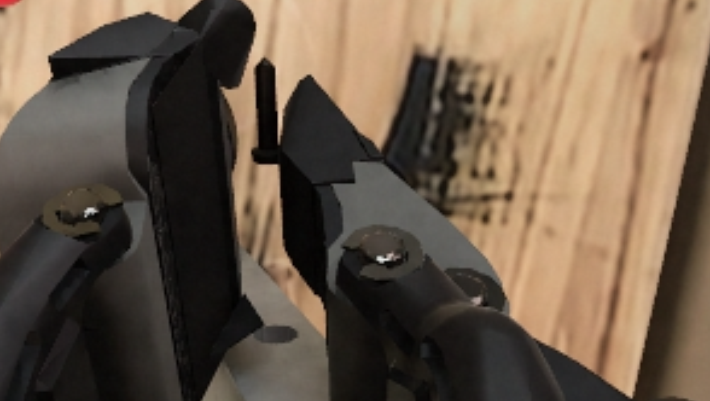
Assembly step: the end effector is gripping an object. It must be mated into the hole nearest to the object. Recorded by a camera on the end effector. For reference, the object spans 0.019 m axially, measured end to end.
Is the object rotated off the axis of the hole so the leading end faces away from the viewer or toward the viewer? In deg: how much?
away, 9 degrees
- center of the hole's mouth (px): [275, 334]
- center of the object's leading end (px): [269, 160]
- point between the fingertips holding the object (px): [268, 120]
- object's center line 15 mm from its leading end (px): [265, 79]
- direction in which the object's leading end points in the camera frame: [0.07, 0.97, 0.24]
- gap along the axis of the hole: 32.0 mm
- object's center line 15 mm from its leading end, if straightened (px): [264, 76]
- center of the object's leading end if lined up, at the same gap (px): [266, 160]
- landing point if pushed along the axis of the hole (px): [279, 334]
